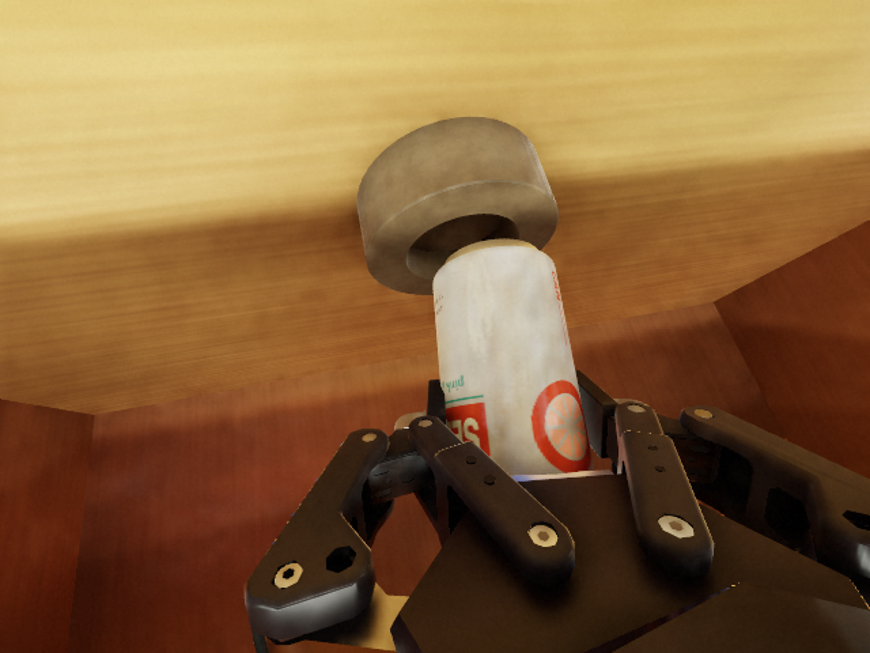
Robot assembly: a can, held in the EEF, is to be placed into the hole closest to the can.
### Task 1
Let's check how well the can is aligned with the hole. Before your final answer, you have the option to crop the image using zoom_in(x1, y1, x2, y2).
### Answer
zoom_in(340, 120, 770, 550)
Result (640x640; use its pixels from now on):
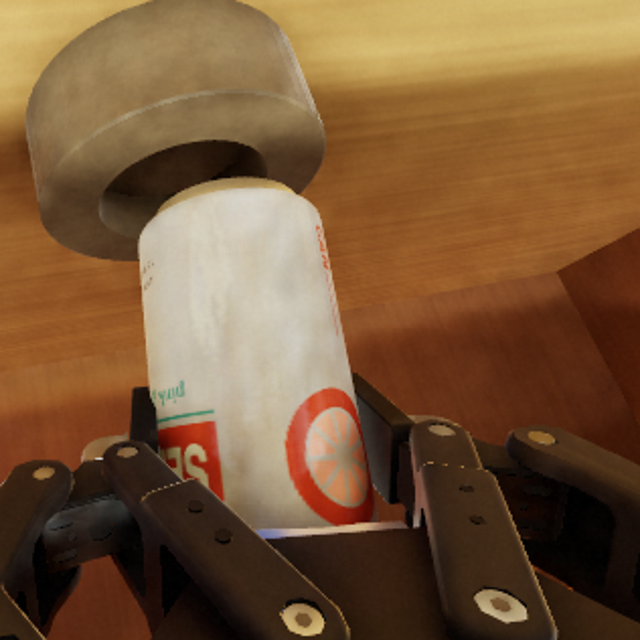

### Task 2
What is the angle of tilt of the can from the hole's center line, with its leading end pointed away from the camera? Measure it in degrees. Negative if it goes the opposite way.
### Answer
0

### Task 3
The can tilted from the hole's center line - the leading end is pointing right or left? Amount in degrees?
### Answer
8 deg right

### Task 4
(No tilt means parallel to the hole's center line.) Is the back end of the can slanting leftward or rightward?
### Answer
It slants leftward.

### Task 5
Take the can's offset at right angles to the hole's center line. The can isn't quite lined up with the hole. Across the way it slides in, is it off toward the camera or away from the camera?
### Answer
toward

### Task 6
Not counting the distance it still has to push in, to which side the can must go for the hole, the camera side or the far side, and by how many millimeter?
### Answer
To the far side, 8 mm.
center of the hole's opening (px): (183, 196)
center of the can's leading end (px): (224, 214)
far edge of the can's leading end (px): (230, 242)
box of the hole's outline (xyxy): [99, 140, 267, 239]
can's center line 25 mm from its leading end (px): (233, 285)
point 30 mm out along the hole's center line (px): (203, 272)
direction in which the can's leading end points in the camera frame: [-0.07, -0.95, 0.30]
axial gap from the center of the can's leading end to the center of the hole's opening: 15 mm
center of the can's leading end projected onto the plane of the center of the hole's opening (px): (212, 174)
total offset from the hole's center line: 14 mm
